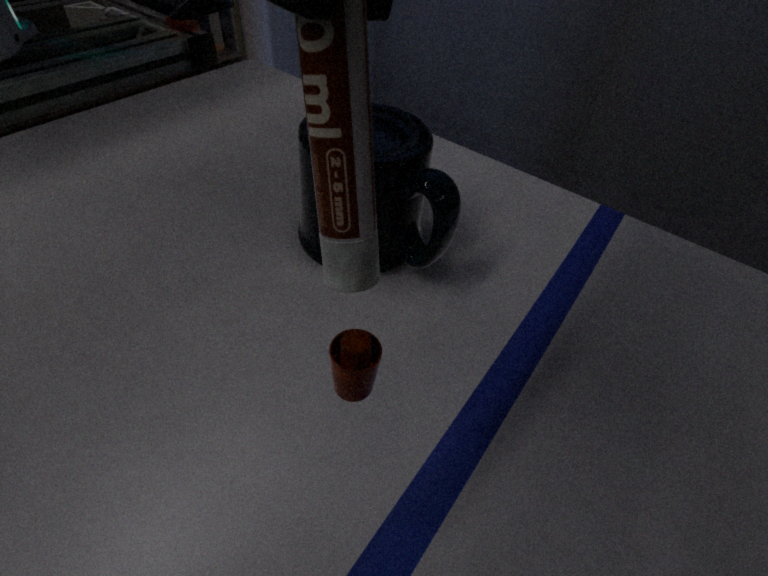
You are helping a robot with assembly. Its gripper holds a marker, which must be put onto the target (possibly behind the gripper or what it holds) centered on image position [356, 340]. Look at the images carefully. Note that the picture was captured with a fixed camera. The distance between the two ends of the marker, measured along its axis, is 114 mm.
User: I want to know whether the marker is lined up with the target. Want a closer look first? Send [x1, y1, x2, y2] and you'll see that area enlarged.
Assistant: [230, 150, 460, 380]
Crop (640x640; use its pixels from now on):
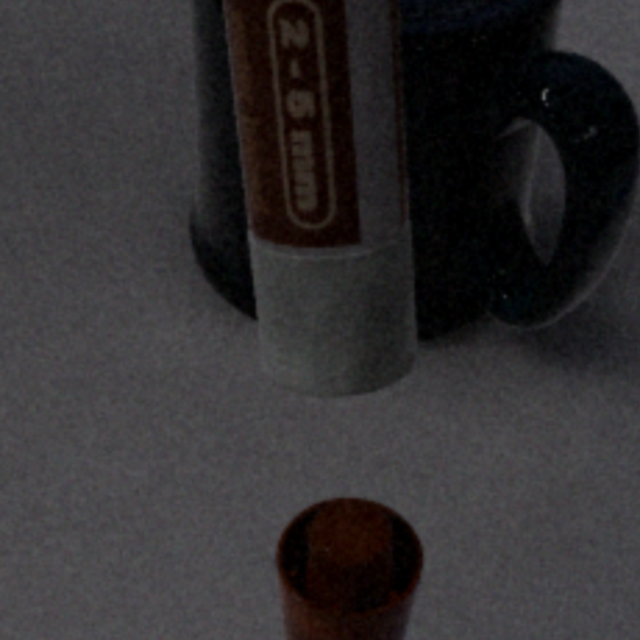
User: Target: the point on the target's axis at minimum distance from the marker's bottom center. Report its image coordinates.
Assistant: (359, 425)
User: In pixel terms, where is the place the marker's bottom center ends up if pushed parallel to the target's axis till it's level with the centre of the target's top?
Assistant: (335, 467)
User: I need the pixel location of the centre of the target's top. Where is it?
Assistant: (352, 529)
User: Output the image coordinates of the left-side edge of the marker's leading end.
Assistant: (263, 365)
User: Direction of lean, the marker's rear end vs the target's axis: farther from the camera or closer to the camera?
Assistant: Farther
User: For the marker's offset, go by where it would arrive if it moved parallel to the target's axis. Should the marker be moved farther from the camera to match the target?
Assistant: No
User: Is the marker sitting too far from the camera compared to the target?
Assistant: Yes
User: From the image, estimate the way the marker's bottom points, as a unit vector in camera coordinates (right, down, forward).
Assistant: [0.04, 0.88, 0.47]
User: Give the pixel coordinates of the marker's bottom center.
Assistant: (340, 361)
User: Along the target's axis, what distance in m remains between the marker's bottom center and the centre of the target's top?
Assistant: 0.0190 m
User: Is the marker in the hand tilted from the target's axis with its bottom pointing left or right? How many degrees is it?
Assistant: 7° right
